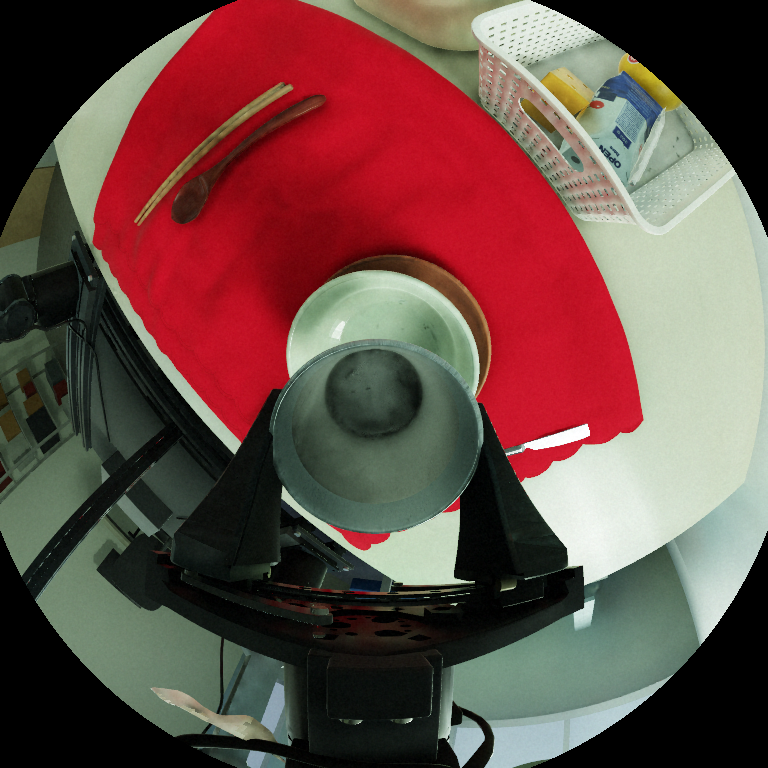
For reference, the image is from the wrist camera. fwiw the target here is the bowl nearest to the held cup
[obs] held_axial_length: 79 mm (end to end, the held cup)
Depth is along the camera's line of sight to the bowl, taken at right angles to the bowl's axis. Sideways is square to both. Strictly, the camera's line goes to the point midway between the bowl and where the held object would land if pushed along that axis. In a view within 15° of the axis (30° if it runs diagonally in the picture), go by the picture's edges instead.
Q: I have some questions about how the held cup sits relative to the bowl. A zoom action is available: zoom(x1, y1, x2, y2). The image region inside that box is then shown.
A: zoom(230, 200, 590, 560)
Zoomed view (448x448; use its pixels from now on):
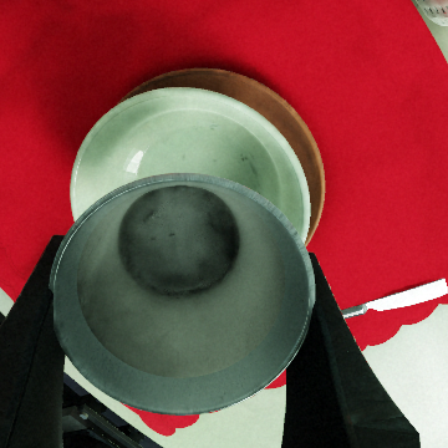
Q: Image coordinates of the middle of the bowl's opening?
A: (182, 216)
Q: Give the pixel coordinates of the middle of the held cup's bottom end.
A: (178, 241)
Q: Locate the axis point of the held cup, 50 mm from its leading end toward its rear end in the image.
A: (181, 278)
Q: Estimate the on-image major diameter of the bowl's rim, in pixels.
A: 233 px
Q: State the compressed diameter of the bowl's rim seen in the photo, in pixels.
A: 209 px
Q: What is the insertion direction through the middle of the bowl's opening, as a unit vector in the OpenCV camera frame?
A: [0.19, -0.45, 0.87]
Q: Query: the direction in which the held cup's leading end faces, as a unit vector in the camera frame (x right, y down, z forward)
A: [-0.05, -0.22, 0.97]
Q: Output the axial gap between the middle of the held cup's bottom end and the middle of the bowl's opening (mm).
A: 11.0 mm
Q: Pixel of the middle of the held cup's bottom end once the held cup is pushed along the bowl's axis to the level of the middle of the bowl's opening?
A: (183, 231)
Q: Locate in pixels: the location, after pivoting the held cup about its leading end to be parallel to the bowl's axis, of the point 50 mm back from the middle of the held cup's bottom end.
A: (149, 305)
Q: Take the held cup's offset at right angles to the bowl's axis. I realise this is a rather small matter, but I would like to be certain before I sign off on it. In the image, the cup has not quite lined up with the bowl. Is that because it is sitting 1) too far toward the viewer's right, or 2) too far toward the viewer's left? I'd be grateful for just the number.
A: 1
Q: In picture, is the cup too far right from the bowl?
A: Yes
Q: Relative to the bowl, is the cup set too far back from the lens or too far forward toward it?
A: Too far back from the lens, 7.2 mm.
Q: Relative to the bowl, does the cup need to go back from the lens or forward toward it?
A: Forward toward the lens, 7.2 mm.
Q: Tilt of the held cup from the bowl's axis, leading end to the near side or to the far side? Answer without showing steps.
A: far side
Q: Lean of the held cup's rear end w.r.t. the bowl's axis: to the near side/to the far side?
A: near side
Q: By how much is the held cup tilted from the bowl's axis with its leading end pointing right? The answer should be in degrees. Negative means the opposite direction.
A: -7
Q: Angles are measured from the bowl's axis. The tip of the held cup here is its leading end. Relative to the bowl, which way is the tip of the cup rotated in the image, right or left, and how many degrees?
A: Left, 7 degrees
